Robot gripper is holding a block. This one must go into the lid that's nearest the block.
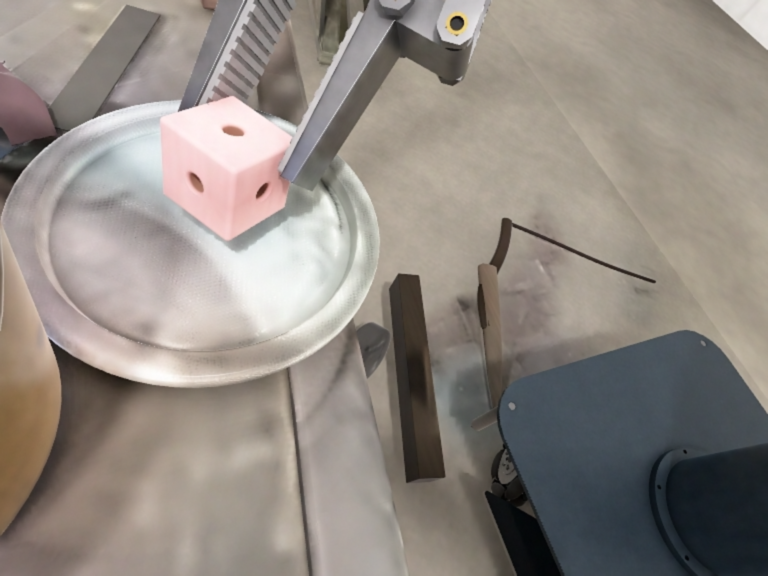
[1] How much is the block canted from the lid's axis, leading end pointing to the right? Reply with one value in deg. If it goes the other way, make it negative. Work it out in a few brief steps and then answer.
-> Leading end at (226, 201)
20 mm back along its center line: (231, 154)
If it were straight, that would be at (224, 159)
The difference has a component of 7.0 px to the right
At about 3.28 px/mm, that's 7.0 / 3.28 = 2.1 mm
Its back end leans asin(2.1 / 20) = 6° that way, so its leading end points to the left
=> -6
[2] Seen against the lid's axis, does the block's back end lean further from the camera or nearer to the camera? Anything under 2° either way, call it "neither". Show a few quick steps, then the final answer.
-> If it were straight, the block would be seen about 41° from end-on
It's seen about 49° from end-on
Its back end leans 49 - 41 = 8° further from the camera, so its leading end points nearer to the camera
=> further
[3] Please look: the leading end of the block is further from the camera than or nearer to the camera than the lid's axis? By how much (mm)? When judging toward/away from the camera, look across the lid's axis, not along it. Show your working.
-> Leading end at (226, 201), lid at (213, 213)
Gap along the axis ≈ 12.6 mm
Pushed straight in, it lands at (228, 223)
Its miss has a component of 10.1 px nearer to the camera
Scale that way ≈ 2.06 px/mm
Offset = 10.1 / 2.06 = 4.9 mm
=> nearer, 4.9 mm
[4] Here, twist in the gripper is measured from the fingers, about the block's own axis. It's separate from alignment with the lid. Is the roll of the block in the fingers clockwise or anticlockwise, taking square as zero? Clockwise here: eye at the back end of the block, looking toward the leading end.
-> clockwise
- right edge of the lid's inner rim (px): (354, 212)
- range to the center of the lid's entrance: 18.0 cm
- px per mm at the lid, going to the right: 2.8
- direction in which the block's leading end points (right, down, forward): [-0.33, 0.62, 0.71]
